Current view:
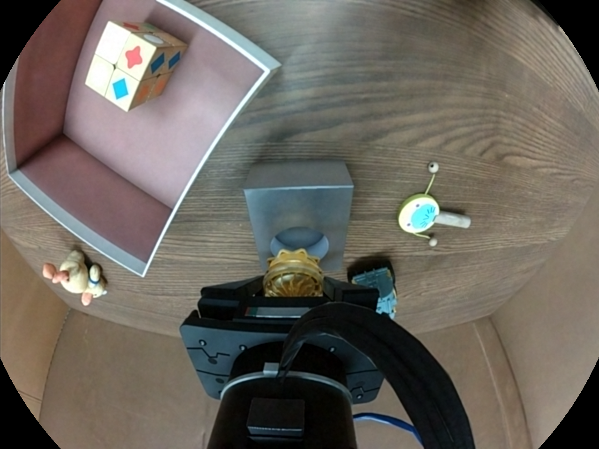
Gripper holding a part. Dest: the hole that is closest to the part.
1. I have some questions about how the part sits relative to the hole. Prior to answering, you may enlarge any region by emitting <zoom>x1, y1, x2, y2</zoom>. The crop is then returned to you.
<zoom>220, 200, 340, 320</zoom>
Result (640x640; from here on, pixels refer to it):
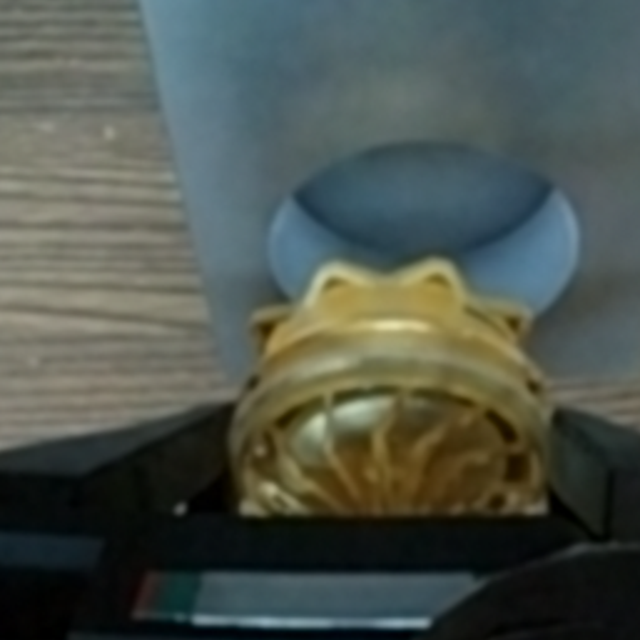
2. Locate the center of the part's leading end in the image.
(393, 364)
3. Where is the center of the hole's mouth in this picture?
(424, 255)
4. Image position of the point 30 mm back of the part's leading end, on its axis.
(392, 510)
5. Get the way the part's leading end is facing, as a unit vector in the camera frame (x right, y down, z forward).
[-0.01, -0.60, 0.80]
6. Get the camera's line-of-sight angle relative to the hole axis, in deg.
48 deg
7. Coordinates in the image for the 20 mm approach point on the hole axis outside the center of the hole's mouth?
(426, 347)
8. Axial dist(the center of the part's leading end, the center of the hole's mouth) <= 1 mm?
No
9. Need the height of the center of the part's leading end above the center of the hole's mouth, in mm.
16.0 mm
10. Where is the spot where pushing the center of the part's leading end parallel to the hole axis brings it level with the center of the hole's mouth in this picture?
(393, 291)
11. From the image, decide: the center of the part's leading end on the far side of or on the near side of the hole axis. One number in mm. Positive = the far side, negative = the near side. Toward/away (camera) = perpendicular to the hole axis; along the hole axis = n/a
9.7
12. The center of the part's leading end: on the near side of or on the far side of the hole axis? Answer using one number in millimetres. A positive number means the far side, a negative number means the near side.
9.7
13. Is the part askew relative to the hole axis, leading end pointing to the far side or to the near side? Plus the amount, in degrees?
Far side, 5 deg
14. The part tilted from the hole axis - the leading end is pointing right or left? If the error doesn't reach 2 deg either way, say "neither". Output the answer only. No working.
neither
